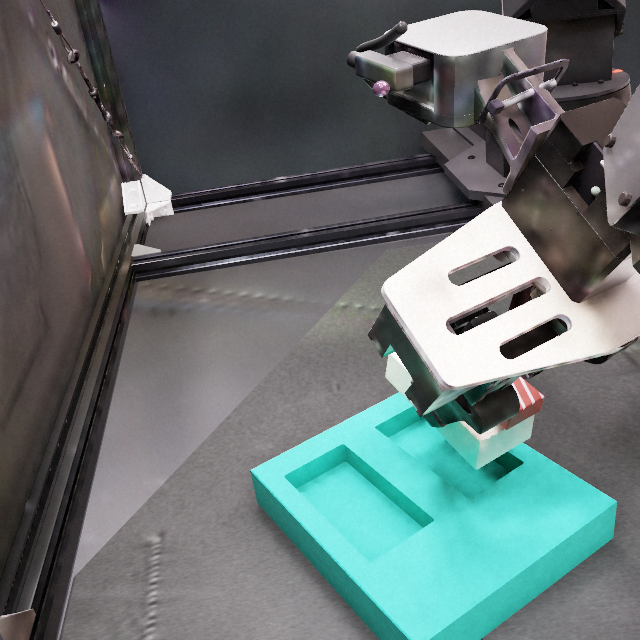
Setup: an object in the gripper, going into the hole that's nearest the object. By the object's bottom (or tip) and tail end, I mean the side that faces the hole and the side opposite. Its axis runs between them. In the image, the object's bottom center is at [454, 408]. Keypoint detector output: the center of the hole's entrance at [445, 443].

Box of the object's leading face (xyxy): [385, 363, 524, 467]
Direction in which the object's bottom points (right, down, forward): [0.00, 0.76, 0.65]
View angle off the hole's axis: 50°
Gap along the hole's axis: 23 mm
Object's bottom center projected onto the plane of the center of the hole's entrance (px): [455, 443]
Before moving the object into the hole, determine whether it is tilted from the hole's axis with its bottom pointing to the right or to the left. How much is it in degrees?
9° left
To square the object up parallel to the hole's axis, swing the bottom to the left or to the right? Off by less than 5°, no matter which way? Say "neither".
Right
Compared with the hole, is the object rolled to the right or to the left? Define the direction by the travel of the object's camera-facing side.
Left
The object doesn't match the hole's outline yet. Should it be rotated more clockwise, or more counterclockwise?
It should be rotated more counterclockwise.
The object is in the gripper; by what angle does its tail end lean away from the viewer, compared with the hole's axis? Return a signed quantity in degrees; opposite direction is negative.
-10
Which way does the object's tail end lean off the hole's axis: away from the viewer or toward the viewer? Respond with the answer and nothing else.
Toward
